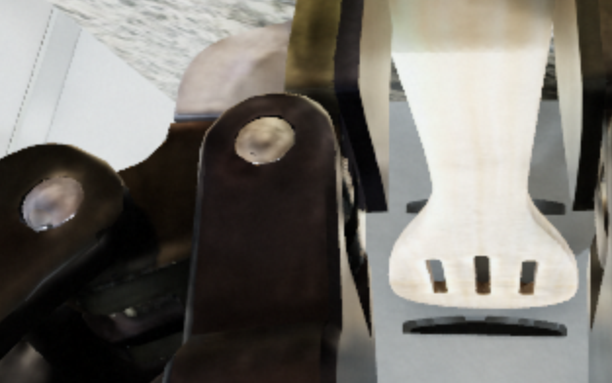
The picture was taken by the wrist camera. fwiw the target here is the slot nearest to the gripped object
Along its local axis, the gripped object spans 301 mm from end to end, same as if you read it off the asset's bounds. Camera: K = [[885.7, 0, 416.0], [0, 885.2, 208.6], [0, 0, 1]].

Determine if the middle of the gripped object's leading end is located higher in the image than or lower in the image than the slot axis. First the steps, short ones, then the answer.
Leading end at (483, 303), slot at (483, 325)
Gap along the axis ≈ 1.4 mm
Pushed straight in, it lands at (483, 303)
Its miss has a component of 21.5 px toward the top of the picture
Scale that way ≈ 2.86 px/mm
Offset = 21.5 / 2.86 = 7.5 mm
Answer: Higher
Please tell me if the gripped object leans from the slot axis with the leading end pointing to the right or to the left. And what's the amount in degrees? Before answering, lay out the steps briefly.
Leading end at (483, 303)
50 mm back along its center line: (482, 272)
If it were straight, that would be at (479, 283)
The difference has a component of 3.4 px to the right
At about 3.4 px/mm, that's 3.4 / 3.4 = 1.0 mm
Its rear end leans asin(1.0 / 50) = 1° that way, so its leading end points to the left
Answer: Left, 1 degree
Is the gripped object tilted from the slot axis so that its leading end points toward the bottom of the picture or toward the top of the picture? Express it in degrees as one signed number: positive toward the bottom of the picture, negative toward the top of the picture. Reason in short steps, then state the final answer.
Leading end at (483, 303)
50 mm back along its center line: (482, 272)
If it were straight, that would be at (479, 283)
The difference has a component of 11.6 px toward the top of the picture
At about 3.37 px/mm, that's 11.6 / 3.37 = 3.4 mm
Its rear end leans asin(3.4 / 50) = 4° that way, so its leading end points toward the bottom of the picture
Answer: 4
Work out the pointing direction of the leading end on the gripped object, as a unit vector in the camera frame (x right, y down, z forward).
[0.08, 0.29, 0.95]
